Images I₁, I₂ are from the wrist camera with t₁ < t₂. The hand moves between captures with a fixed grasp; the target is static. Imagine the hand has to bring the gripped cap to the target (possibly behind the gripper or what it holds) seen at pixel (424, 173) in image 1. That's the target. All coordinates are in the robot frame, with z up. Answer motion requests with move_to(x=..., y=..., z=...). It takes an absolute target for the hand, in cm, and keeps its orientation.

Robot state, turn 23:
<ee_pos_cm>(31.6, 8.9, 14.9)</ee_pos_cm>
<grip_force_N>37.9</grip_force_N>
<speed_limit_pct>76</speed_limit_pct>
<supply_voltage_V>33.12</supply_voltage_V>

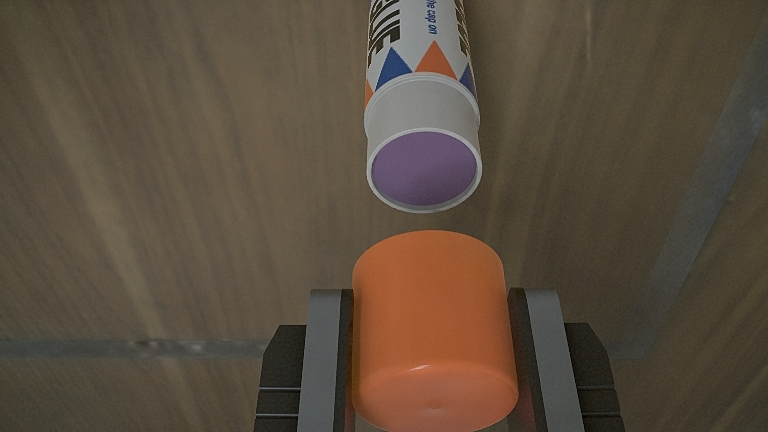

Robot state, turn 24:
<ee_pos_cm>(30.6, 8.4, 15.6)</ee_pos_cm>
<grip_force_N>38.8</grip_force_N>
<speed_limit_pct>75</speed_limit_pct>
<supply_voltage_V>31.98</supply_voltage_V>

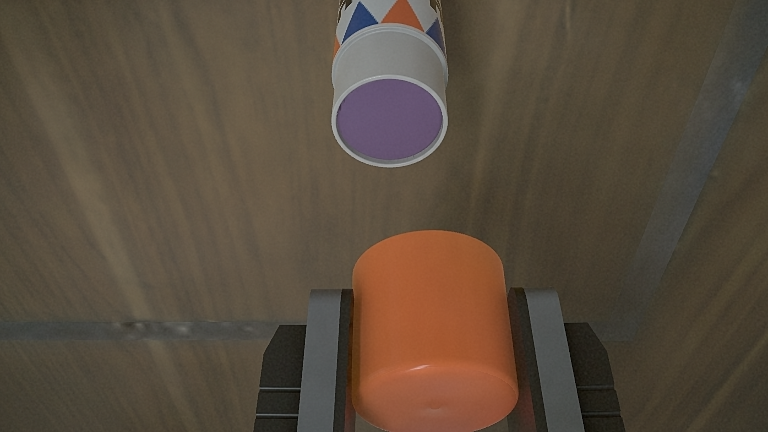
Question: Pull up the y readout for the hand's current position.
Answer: 8.4
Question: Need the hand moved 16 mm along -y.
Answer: move_to(x=30.6, y=6.8, z=15.6)
